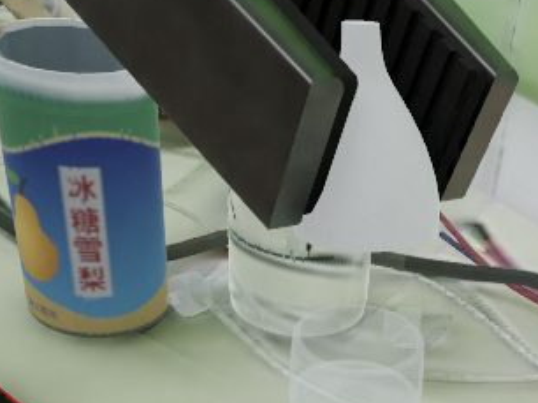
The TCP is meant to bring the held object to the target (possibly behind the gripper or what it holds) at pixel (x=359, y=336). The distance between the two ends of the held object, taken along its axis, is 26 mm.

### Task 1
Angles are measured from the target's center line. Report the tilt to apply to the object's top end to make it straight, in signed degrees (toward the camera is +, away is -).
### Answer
+10°
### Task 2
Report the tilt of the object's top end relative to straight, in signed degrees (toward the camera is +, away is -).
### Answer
-10°
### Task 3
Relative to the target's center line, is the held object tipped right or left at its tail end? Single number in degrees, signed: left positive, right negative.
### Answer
6
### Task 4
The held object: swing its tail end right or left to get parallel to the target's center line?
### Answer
Right
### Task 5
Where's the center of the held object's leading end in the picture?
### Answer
(366, 230)
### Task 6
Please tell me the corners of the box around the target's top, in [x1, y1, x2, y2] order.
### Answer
[292, 301, 424, 373]
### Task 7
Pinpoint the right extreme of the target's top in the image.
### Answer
(424, 343)
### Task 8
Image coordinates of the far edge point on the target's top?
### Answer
(362, 302)
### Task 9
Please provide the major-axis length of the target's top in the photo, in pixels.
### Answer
132 px
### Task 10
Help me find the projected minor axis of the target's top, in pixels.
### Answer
71 px
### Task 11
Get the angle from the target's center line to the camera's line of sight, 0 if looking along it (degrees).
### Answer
57 degrees
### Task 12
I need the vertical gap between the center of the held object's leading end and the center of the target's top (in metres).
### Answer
0.0169 m
